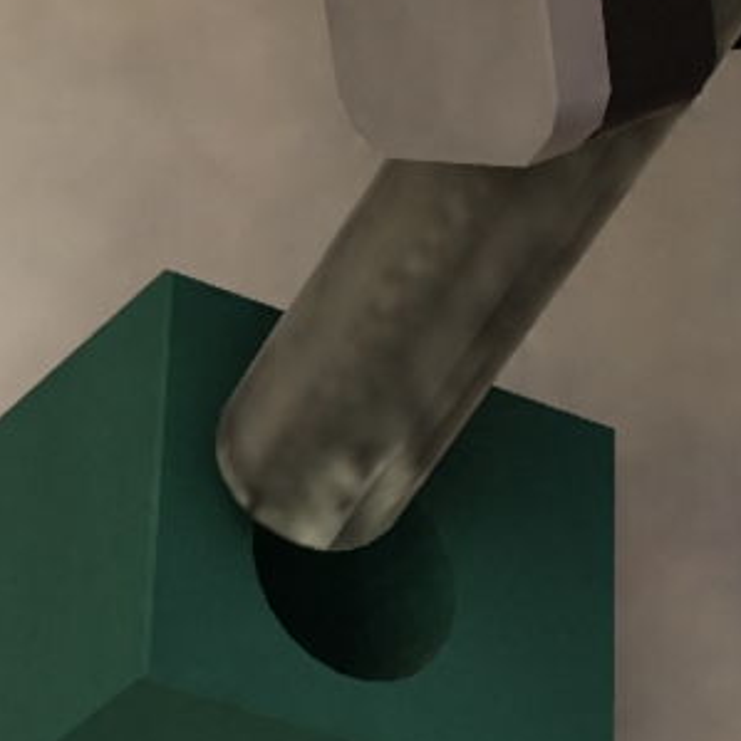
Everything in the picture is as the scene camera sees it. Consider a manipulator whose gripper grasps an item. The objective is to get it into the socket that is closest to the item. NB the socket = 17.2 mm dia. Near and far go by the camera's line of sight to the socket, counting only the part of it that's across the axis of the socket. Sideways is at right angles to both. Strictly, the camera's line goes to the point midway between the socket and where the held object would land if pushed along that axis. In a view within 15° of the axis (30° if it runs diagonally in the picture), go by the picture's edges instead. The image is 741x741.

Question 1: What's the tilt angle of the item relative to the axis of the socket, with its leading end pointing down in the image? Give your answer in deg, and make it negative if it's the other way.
12

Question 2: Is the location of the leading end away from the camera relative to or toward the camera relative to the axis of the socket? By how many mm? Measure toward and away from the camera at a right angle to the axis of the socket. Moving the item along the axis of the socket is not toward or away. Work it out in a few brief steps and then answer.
Leading end at (305, 470), socket at (355, 569)
Gap along the axis ≈ 2.8 mm
Pushed straight in, it lands at (285, 486)
Its miss has a component of 5.4 px toward the camera
Scale that way ≈ 10.65 px/mm
Offset = 5.4 / 10.65 = 0.5 mm
So: toward, 0.5 mm

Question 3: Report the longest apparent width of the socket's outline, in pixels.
241 px

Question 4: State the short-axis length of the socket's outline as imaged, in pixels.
182 px

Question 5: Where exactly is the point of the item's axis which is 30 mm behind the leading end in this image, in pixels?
(486, 202)

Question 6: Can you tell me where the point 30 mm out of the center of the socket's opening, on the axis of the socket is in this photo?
(597, 389)

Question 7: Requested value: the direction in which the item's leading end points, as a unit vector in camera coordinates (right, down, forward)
[-0.41, 0.57, 0.71]

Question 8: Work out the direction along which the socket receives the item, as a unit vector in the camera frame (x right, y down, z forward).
[-0.54, 0.40, 0.74]

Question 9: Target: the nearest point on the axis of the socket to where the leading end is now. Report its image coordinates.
(376, 553)
